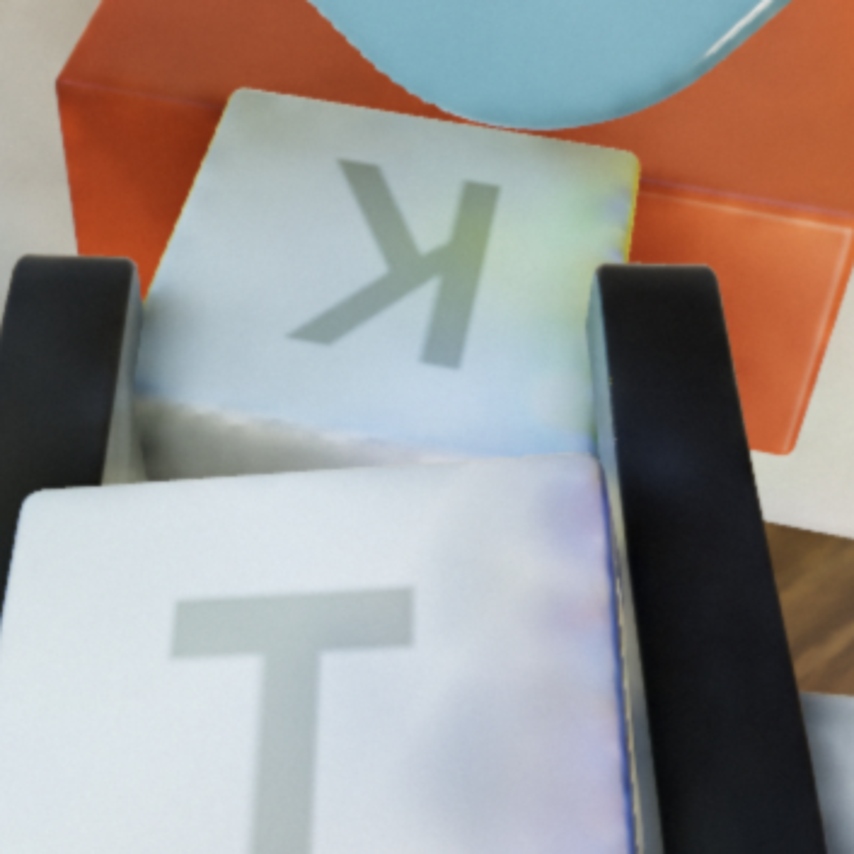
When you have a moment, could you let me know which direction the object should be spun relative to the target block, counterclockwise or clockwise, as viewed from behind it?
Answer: Clockwise
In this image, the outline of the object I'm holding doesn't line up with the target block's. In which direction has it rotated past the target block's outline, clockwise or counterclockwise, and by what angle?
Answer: Counterclockwise, 11°.
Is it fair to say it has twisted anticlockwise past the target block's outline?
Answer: Yes
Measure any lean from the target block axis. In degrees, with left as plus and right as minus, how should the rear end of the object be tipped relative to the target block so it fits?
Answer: +12°
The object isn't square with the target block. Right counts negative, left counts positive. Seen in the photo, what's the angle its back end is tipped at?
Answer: -12°
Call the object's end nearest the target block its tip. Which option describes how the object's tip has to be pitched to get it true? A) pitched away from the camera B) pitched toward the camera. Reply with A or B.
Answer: A
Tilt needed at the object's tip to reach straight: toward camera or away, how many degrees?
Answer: Away, 5°
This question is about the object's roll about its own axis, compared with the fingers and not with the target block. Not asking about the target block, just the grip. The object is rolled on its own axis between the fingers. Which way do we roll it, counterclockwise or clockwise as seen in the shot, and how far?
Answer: Clockwise, 10°
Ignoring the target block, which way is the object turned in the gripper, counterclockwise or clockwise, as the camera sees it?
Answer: It's turned counterclockwise in the gripper.
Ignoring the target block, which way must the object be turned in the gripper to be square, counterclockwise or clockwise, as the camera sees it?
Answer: It must be turned clockwise in the gripper.
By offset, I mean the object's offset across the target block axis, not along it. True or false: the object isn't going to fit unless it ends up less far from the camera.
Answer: False
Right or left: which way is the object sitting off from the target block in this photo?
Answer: right
